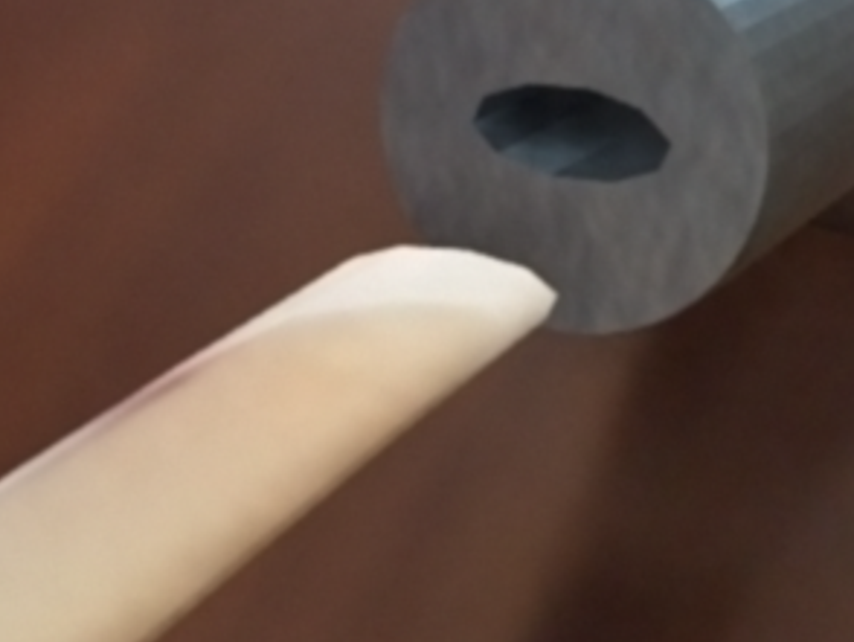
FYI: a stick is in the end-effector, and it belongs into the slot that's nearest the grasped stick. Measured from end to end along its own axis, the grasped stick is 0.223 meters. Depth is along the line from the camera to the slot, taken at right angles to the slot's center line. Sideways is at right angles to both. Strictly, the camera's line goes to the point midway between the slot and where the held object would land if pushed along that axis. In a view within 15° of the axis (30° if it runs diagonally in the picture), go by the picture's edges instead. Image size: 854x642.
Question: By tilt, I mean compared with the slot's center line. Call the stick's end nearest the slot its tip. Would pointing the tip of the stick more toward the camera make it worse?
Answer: Yes

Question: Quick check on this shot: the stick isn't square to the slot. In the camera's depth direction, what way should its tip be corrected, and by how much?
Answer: Away from the camera, 3°

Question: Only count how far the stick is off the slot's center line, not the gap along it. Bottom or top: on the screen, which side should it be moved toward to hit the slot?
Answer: top

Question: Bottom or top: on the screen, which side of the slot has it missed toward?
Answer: bottom

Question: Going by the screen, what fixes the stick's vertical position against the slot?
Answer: Bring it higher

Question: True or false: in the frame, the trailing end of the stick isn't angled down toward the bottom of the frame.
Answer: False
